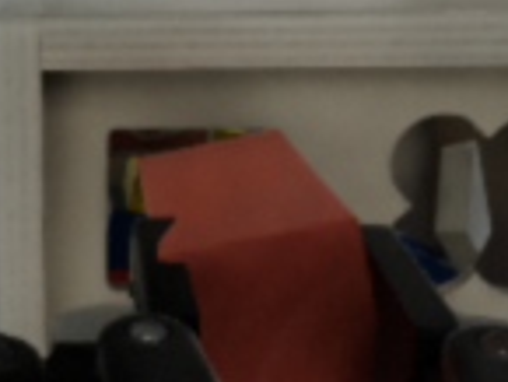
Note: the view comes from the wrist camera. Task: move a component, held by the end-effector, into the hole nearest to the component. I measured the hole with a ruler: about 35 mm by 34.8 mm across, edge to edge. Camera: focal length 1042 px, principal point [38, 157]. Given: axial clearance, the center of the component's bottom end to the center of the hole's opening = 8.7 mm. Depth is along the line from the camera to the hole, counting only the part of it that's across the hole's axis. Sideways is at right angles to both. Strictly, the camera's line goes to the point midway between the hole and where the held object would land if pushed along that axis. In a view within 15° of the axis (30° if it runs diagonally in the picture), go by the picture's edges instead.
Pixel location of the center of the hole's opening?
[190, 210]
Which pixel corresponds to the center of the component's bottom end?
[221, 210]
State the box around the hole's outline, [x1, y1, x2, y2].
[106, 127, 278, 290]
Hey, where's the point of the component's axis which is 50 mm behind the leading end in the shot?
[262, 304]
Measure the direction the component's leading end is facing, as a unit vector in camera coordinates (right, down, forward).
[0.04, -0.24, 0.97]
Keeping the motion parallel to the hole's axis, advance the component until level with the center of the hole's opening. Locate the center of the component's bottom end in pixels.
[215, 198]
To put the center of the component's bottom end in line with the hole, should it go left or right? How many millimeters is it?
left, 5.8 mm
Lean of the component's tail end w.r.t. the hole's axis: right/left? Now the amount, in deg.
left, 0.9°
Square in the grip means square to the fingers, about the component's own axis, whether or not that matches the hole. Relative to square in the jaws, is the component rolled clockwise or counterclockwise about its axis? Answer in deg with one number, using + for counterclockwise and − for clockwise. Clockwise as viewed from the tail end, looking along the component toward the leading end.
14.5
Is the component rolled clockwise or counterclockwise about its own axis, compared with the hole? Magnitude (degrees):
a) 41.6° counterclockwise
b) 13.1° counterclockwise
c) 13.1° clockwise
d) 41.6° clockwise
b
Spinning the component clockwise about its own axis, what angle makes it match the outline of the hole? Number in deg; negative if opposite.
13.1
